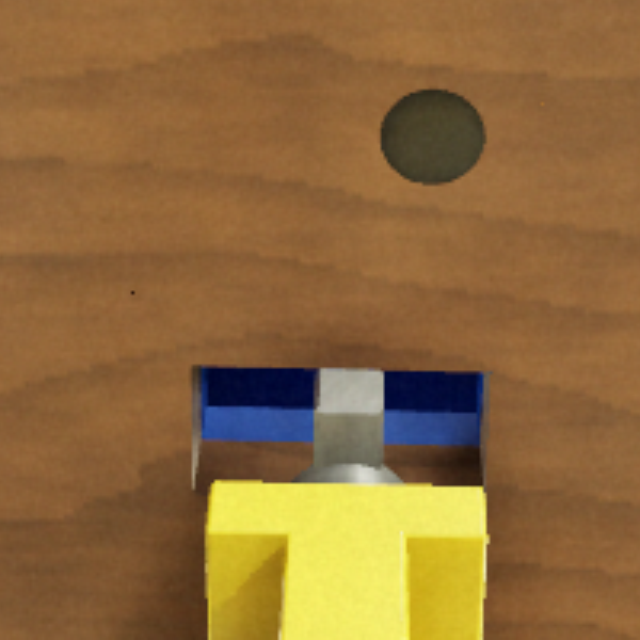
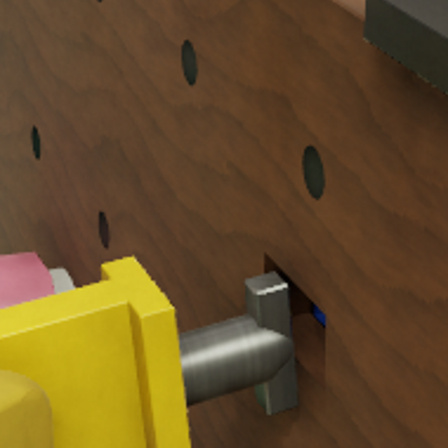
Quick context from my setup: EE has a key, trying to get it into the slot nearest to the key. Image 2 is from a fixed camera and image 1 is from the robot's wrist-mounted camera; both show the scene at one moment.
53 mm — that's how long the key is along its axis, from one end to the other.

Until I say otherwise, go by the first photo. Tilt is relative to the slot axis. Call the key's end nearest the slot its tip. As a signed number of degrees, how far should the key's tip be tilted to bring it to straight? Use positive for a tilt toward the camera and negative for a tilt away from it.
-6°
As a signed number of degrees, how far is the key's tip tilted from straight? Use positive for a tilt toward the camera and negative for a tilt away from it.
+6°
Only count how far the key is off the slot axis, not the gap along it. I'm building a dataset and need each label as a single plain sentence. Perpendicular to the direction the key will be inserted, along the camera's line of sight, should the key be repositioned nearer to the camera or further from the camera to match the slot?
It should be repositioned nearer to the camera.
